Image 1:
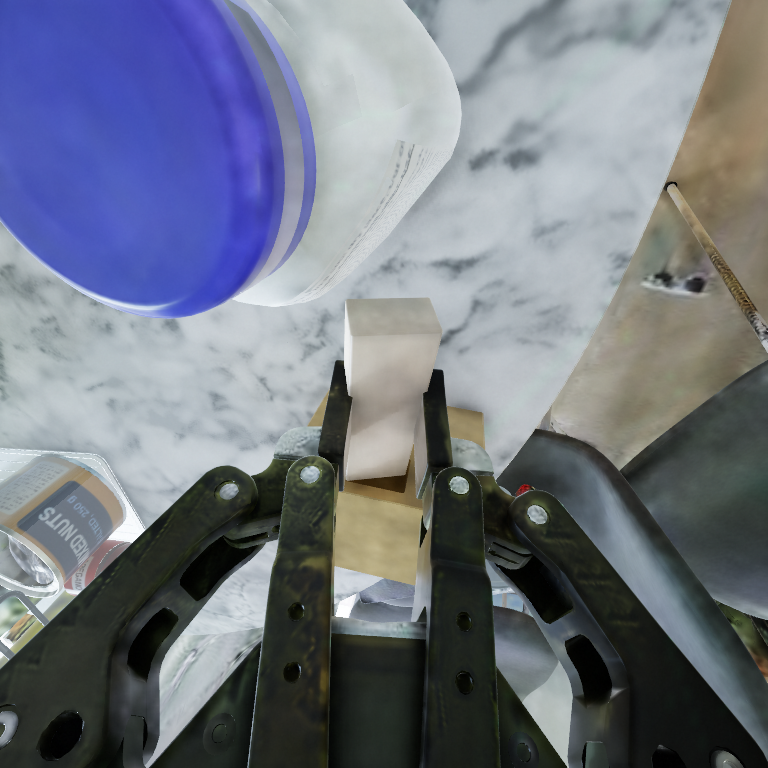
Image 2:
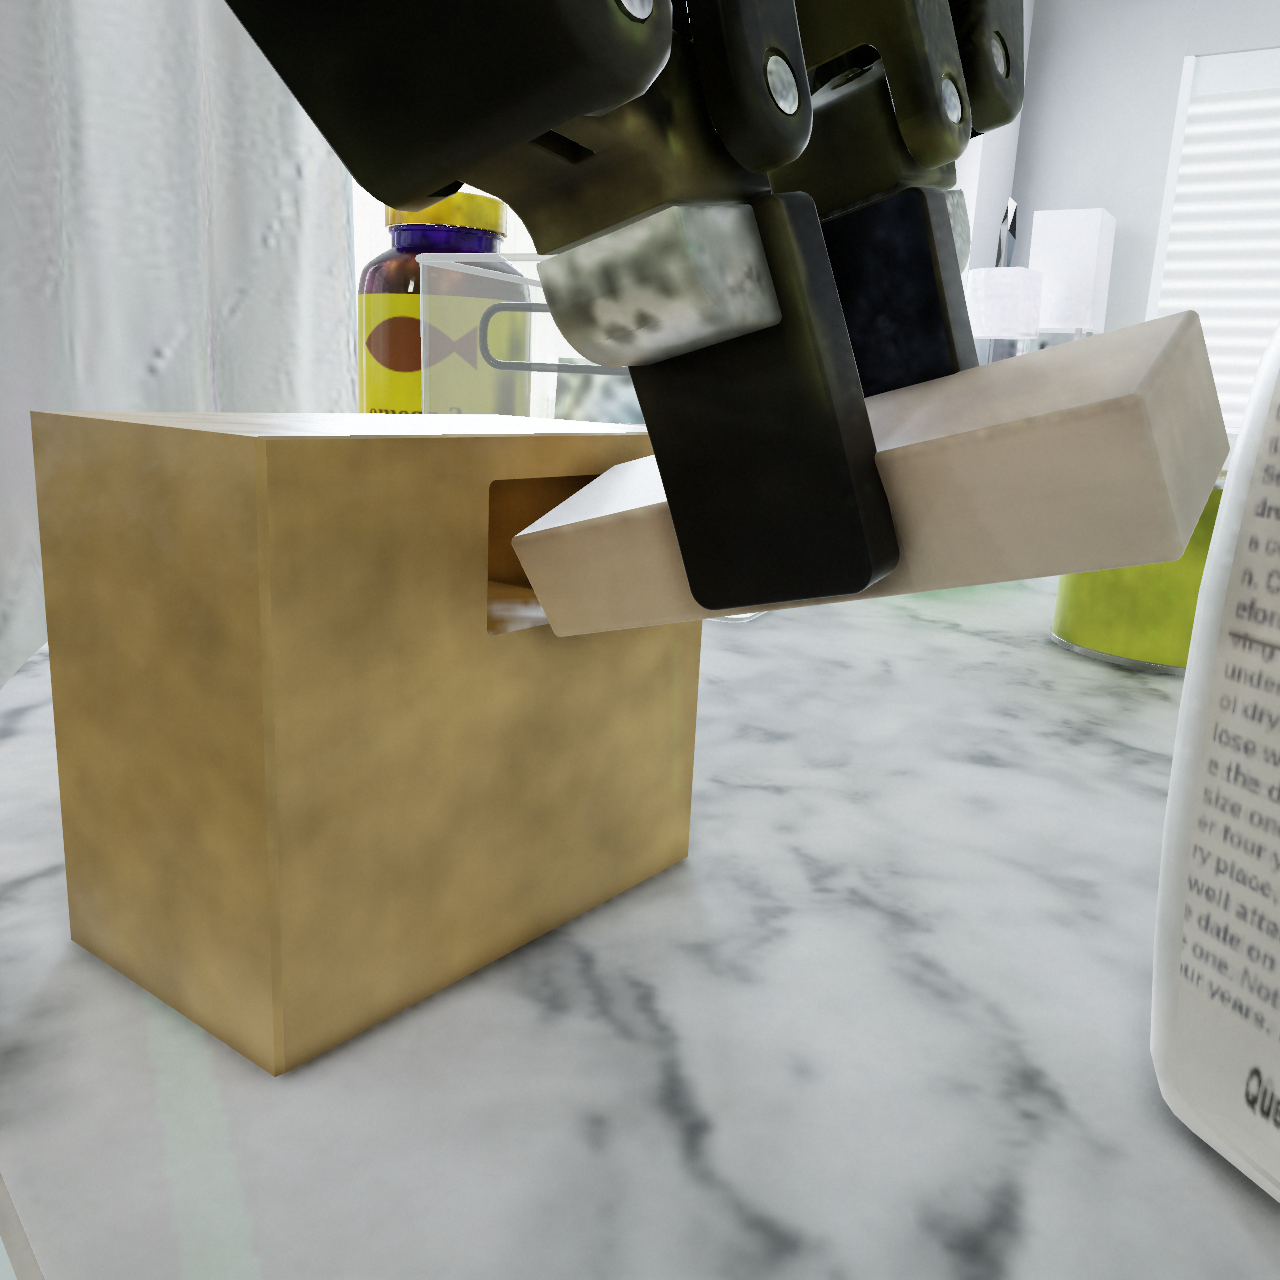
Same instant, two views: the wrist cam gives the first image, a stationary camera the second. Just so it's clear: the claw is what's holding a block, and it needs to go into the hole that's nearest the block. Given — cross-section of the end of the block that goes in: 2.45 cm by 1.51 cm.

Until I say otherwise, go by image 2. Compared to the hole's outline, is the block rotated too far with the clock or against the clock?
against

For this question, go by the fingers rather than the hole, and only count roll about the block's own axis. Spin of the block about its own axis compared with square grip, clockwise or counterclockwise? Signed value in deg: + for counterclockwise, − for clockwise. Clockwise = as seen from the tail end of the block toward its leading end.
11

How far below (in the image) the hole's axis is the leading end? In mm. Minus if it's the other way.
-0.6

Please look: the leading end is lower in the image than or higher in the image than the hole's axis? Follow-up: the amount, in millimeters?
0.6 mm higher

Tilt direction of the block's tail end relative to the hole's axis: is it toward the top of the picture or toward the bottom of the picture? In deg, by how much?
15° up

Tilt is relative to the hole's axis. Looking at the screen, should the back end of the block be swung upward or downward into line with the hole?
downward

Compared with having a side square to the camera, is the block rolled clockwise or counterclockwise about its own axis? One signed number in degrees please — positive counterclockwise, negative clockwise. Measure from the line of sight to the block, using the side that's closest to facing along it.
19

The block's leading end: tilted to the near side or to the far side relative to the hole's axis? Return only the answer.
Far side

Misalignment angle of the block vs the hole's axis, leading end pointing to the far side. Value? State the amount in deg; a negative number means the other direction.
6
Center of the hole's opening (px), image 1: (373, 468)
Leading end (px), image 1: (373, 462)
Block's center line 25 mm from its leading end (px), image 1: (378, 427)
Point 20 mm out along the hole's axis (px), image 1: (377, 431)
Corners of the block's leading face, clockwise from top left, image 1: (342, 450), (399, 445), (405, 475), (345, 481)
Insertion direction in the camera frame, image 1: [-0.10, 0.85, 0.52]
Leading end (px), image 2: (584, 548)
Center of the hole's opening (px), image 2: (564, 549)
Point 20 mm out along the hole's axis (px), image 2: (682, 569)
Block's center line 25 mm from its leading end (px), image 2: (731, 518)
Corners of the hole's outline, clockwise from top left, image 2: (489, 480), (632, 472), (626, 607), (486, 636)
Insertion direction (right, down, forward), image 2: [-0.79, -0.17, 0.58]
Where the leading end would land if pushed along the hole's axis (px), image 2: (564, 545)
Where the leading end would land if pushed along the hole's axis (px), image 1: (372, 469)
